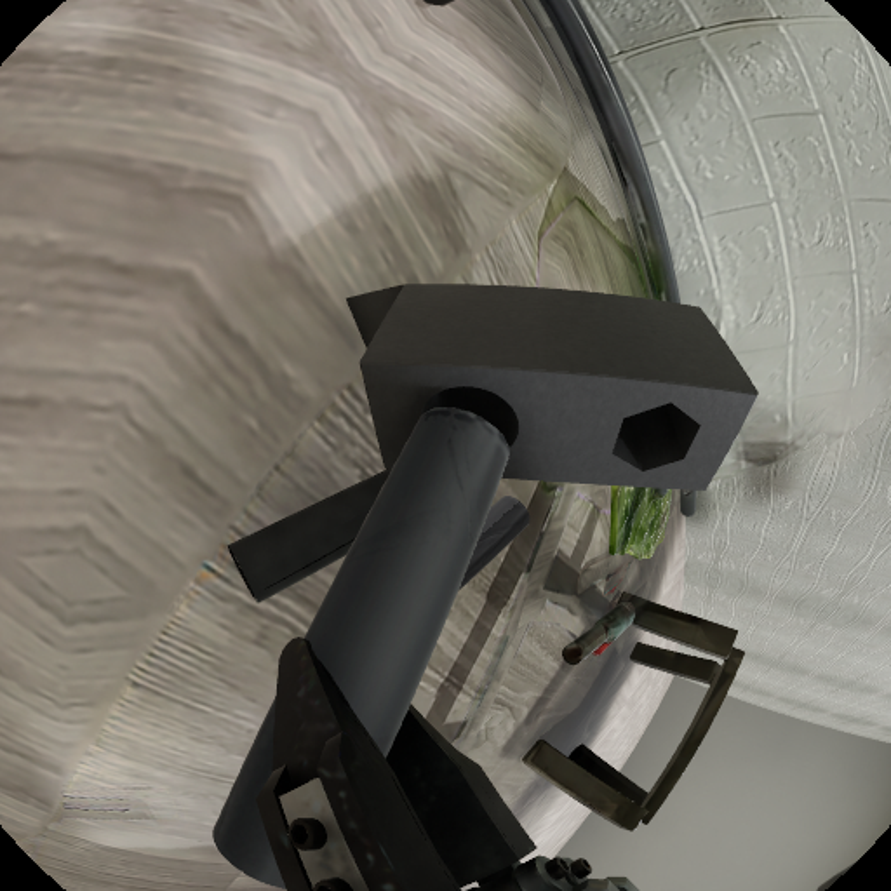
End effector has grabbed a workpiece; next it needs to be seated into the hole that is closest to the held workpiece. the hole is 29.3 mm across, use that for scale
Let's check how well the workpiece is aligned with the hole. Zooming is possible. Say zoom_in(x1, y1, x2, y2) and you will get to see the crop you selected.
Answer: zoom_in(280, 350, 710, 780)
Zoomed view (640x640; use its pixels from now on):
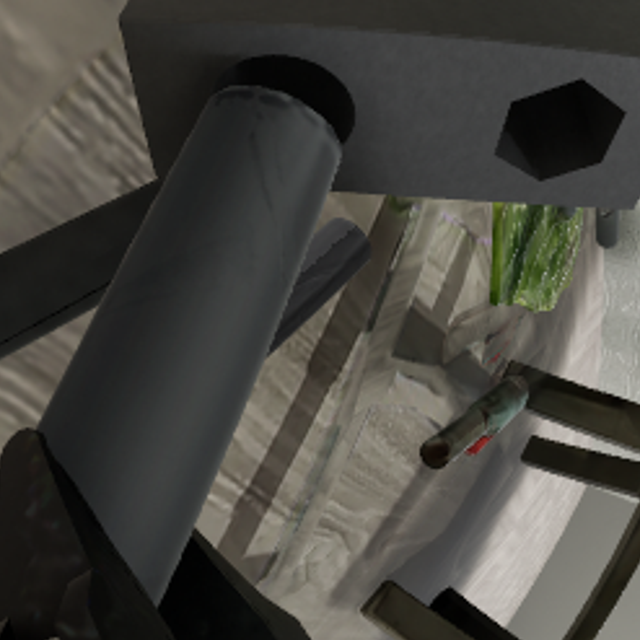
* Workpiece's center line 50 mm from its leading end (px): (162, 375)
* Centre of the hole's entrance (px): (281, 113)
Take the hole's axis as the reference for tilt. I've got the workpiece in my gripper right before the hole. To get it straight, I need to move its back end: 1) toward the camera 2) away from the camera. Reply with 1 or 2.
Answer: 1
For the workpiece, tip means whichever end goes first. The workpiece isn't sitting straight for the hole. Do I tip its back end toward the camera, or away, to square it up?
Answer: Toward
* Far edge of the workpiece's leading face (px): (268, 172)
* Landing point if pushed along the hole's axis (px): (275, 117)
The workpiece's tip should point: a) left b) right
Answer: a
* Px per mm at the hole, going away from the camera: 3.7
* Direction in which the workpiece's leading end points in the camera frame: [0.37, -0.77, 0.53]
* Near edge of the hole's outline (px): (291, 55)
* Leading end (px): (272, 134)
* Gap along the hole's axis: 4.8 mm
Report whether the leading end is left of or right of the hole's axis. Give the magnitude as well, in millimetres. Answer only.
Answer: Left, 1.0 mm
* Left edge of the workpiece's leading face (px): (205, 111)
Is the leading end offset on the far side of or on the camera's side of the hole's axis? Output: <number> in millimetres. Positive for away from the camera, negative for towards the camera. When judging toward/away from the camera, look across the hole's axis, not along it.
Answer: +1.3
